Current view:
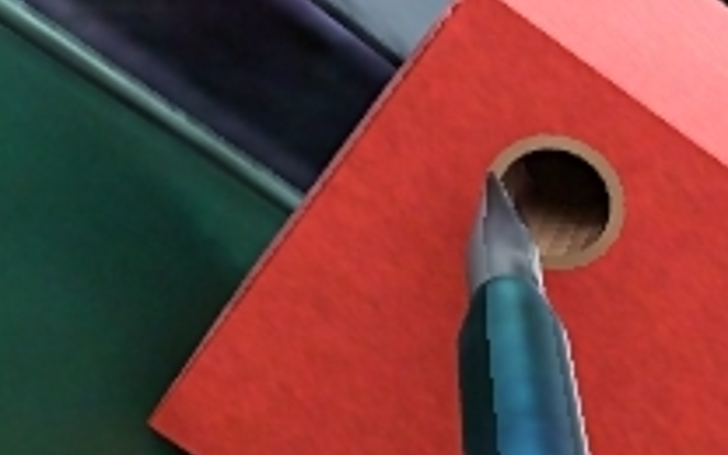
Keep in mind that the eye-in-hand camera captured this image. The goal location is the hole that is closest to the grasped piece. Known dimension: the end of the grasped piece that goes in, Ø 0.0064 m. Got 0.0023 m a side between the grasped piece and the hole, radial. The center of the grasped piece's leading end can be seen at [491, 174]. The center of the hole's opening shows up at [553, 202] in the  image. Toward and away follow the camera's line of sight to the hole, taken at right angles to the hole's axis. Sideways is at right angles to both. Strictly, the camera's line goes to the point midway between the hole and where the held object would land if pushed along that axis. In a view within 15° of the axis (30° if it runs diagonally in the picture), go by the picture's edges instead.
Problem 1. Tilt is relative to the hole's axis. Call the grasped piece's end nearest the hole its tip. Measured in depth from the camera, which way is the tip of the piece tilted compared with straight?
Toward the camera

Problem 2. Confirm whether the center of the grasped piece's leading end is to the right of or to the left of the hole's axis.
Left

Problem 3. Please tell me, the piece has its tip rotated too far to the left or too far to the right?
Too far to the left.

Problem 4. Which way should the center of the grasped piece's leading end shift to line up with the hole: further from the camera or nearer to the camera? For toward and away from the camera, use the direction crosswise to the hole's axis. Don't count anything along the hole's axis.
Further
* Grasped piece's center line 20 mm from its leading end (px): [504, 290]
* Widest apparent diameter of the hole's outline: 117 px
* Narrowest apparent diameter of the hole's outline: 106 px
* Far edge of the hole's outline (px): [529, 250]
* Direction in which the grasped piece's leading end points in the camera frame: [-0.14, -0.56, 0.82]
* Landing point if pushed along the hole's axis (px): [496, 163]
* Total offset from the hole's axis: 6.6 mm
